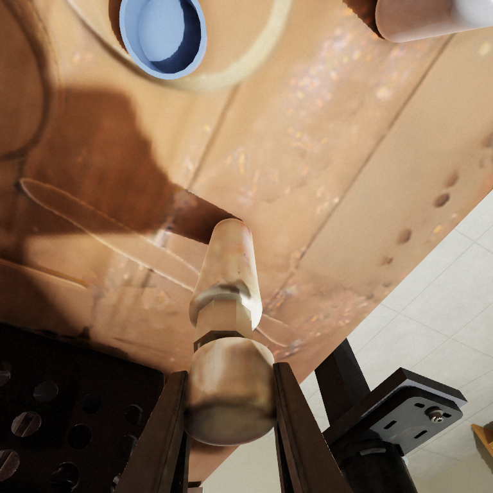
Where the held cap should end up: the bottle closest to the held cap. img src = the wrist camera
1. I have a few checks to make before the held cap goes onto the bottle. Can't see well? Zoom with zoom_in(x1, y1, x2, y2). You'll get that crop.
zoom_in(150, 293, 350, 493)
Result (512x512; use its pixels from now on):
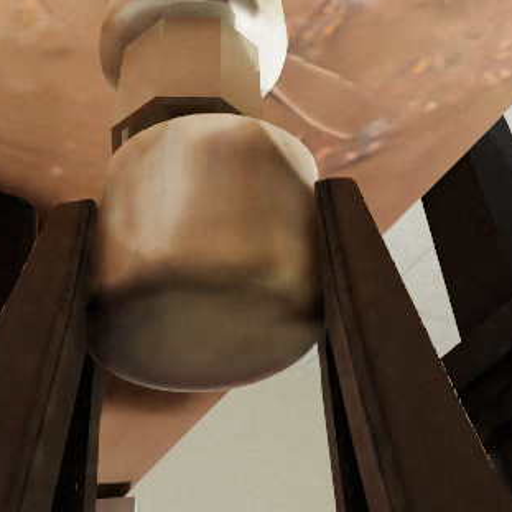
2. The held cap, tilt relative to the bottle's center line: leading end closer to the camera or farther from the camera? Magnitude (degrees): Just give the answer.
4° closer
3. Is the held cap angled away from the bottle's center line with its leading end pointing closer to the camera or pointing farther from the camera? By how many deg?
4° closer
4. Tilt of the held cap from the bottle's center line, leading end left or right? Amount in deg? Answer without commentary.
1° right
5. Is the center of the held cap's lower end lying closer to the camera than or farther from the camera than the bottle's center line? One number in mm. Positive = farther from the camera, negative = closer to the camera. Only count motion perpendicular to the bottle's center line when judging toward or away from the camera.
-2.7
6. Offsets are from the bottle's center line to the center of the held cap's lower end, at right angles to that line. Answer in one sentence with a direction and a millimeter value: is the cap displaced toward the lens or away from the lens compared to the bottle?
It is displaced 2.7 mm toward the lens.
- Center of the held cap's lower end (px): (211,175)
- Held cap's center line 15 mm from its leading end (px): (207,292)
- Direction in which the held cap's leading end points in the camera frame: [-0.01, -0.55, 0.83]
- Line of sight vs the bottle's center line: 50°
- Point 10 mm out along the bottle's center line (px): (183,213)
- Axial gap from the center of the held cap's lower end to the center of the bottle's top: 6.3 mm
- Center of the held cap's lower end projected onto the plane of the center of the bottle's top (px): (212,137)
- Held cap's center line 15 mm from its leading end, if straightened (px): (210,287)
